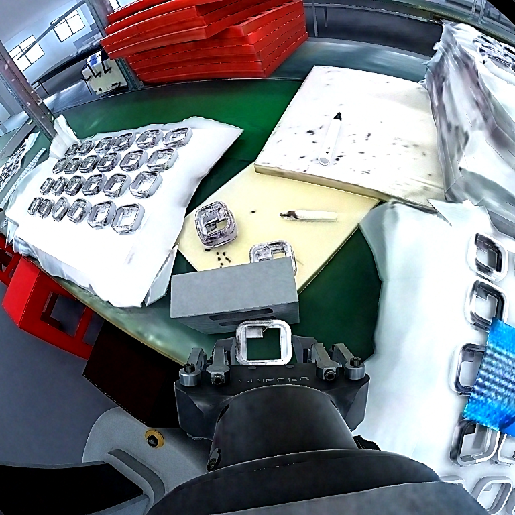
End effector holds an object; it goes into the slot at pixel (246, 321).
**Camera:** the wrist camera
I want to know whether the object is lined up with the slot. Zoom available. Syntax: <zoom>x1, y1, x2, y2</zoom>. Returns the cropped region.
<zoom>160, 240, 330, 410</zoom>
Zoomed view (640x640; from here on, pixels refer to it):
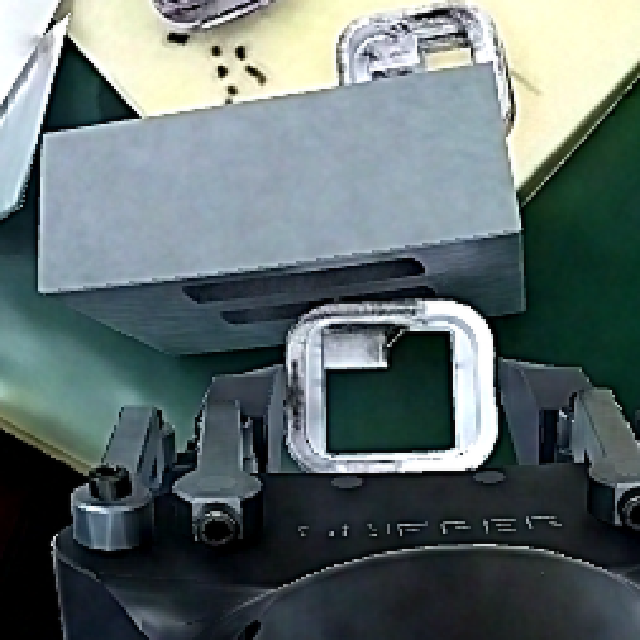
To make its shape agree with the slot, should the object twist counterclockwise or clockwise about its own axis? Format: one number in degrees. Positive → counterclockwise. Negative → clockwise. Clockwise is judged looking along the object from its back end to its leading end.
11
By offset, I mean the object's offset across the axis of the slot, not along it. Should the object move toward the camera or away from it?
away
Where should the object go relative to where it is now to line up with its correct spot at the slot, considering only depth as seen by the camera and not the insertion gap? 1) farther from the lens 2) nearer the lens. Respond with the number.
1
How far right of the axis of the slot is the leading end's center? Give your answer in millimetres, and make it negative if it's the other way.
15.1
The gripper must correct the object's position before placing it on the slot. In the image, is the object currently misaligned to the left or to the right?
To the right
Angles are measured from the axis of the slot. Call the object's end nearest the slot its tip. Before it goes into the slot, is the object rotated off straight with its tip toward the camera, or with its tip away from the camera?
It's rotated with its tip toward the camera.
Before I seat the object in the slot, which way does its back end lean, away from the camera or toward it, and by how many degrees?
Away from the camera, by 2 degrees.
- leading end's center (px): (388, 300)
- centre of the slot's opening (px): (327, 306)
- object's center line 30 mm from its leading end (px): (391, 424)
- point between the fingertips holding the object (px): (390, 374)
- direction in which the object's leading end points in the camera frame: [-0.02, -0.91, 0.41]
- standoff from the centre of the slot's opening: 2.7 mm
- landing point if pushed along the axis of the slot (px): (386, 290)
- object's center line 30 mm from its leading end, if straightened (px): (401, 423)
